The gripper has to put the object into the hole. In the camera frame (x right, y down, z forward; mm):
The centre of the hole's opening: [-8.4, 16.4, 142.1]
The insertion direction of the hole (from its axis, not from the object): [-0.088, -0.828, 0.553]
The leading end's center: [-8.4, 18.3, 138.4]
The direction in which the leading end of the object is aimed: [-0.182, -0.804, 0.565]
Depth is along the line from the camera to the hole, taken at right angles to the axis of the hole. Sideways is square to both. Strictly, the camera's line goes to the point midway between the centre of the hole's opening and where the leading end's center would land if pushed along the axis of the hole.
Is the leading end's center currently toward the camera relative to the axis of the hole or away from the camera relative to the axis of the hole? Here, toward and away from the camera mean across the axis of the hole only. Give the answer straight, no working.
Toward

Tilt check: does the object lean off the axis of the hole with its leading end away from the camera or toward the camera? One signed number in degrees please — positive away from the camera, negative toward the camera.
1

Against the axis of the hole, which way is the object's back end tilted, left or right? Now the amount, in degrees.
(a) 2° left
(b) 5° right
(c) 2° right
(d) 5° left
b
